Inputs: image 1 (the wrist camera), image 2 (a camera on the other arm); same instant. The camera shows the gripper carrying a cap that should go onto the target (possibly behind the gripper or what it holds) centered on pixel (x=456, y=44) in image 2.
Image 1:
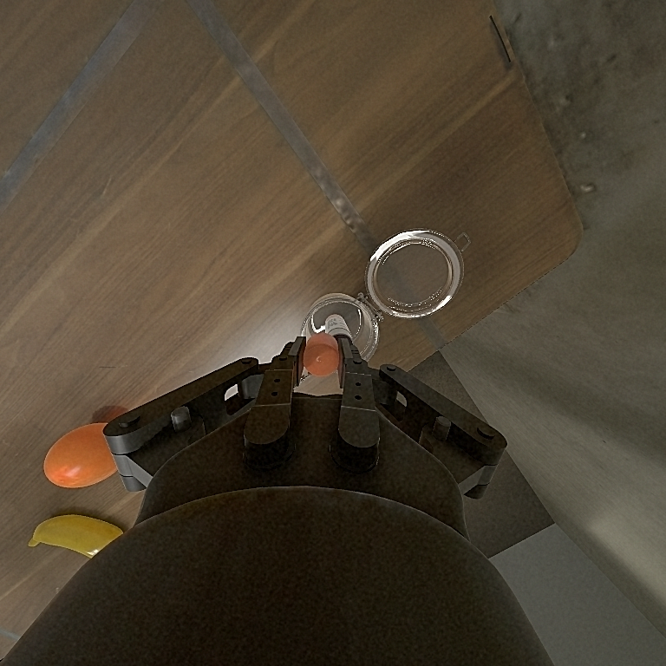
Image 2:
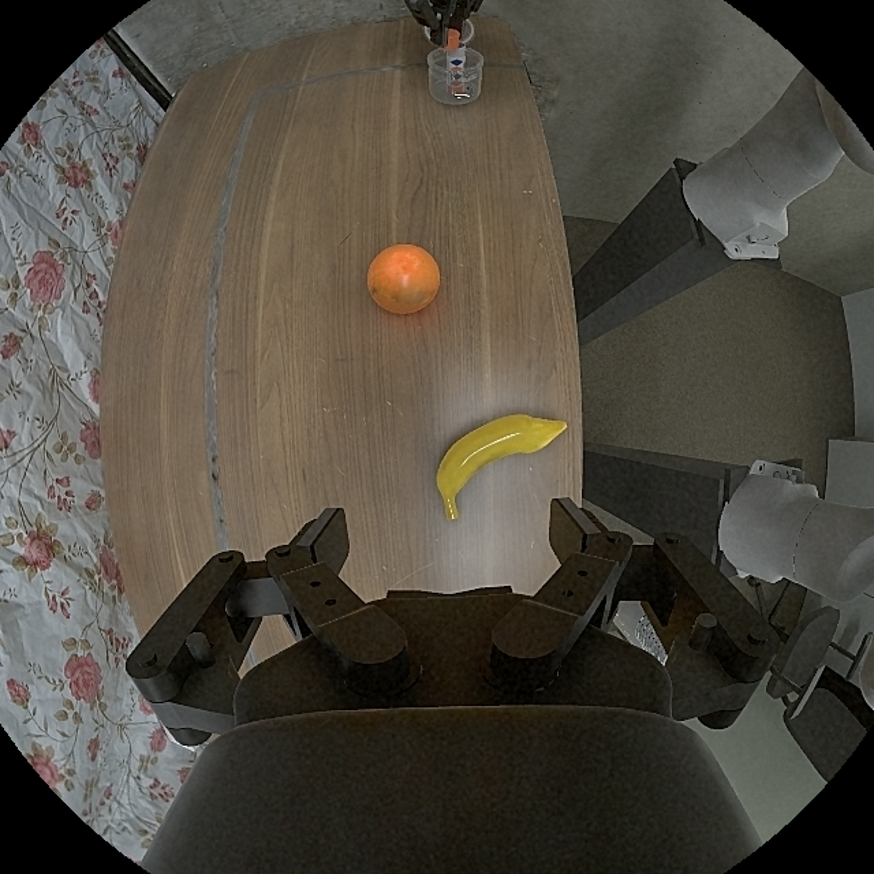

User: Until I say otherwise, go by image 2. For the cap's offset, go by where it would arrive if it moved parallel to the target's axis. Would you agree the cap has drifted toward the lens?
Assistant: Yes

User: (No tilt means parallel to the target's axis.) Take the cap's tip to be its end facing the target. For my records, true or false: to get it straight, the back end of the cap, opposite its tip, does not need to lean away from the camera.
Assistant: False

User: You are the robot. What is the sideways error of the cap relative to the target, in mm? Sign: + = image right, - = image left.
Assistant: -10.2 mm

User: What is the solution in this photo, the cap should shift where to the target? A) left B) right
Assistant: B

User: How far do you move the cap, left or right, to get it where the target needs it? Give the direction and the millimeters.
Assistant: 10.2 mm right
